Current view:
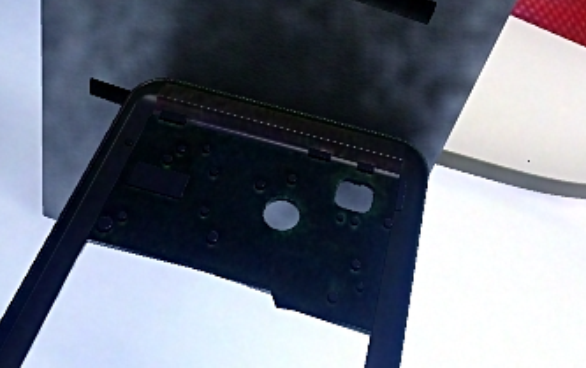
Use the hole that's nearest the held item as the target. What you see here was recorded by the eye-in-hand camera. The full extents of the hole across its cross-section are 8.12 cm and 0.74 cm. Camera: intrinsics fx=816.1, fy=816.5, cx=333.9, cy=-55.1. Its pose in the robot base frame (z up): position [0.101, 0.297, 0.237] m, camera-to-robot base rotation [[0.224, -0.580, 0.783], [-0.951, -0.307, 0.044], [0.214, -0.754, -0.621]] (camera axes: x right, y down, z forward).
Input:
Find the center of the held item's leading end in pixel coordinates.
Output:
[284, 114]
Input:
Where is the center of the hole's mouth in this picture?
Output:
[225, 131]
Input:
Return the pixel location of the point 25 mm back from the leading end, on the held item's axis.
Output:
[257, 191]
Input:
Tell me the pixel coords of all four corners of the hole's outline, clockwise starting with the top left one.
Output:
[90, 77], [367, 170], [361, 186], [89, 94]
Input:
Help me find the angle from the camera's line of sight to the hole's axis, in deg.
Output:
53
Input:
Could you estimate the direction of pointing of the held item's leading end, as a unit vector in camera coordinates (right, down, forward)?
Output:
[0.21, -0.58, 0.78]
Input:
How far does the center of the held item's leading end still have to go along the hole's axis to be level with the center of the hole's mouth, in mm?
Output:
0.4 mm
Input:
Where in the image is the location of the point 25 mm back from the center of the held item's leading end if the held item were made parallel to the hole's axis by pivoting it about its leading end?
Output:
[256, 191]
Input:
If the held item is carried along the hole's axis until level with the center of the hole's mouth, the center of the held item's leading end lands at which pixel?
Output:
[284, 113]
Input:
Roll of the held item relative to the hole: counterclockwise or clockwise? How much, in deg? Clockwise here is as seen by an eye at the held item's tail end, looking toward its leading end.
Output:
5 degrees counterclockwise
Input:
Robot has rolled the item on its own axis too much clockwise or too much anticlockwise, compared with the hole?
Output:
anticlockwise
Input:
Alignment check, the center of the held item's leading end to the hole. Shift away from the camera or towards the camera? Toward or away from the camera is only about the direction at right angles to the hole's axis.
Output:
away
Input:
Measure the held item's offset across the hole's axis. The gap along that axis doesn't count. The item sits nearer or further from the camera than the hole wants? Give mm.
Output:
Nearer, 16.7 mm.
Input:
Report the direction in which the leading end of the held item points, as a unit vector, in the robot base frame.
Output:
[1.00, 0.01, 0.00]
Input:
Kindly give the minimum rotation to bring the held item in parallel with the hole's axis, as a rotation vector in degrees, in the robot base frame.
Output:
[0, 0, -1]
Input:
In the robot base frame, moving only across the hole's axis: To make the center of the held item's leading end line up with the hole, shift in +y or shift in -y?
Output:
+y
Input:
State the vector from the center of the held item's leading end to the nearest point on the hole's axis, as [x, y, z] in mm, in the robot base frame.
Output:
[0.0, 14.4, -15.5]
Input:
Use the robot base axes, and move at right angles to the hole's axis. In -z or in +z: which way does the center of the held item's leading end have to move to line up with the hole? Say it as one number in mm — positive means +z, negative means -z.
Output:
-15.5
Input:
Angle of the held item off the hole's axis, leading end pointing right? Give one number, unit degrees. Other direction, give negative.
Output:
-1
